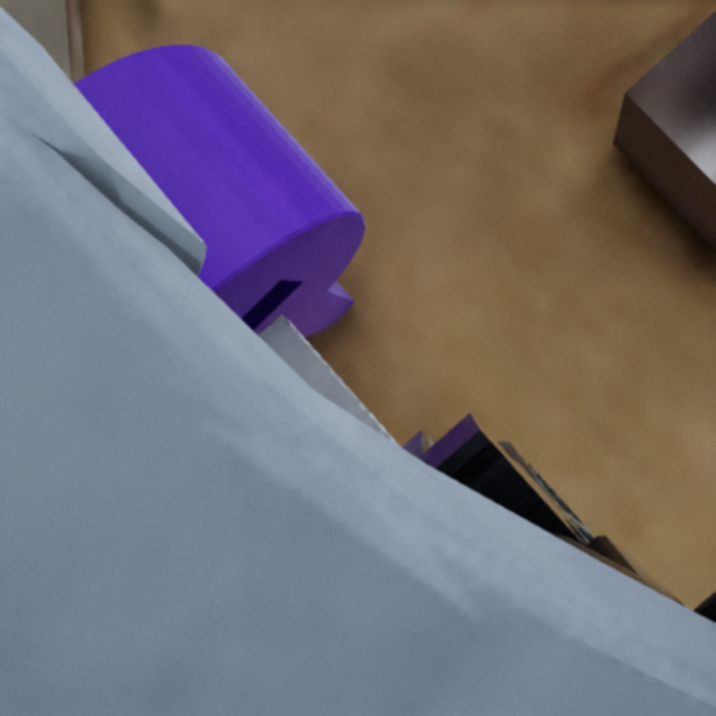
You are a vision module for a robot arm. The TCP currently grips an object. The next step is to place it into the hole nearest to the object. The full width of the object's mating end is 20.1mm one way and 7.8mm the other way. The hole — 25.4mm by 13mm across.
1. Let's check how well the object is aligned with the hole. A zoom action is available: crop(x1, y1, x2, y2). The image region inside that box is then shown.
crop(50, 180, 300, 430)
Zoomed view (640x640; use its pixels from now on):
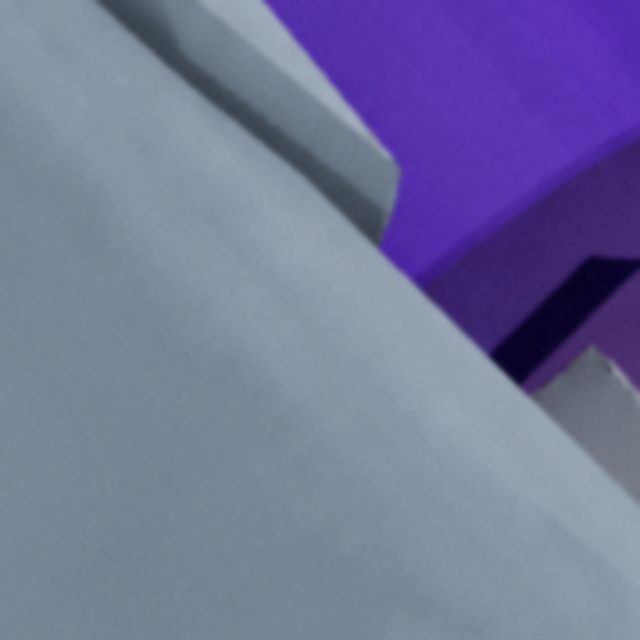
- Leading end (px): (495, 439)
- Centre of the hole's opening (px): (502, 373)
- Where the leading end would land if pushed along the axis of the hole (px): (460, 397)
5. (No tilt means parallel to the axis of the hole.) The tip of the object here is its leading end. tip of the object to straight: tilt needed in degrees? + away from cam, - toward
-4°
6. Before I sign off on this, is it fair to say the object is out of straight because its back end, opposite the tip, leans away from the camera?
No
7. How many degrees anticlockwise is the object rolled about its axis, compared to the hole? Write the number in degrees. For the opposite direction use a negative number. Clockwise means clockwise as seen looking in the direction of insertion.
-13
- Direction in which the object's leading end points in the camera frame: [-0.65, -0.74, 0.18]
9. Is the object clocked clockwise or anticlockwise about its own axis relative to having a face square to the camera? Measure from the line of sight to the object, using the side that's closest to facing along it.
Anticlockwise
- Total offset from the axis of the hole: 4.4 mm
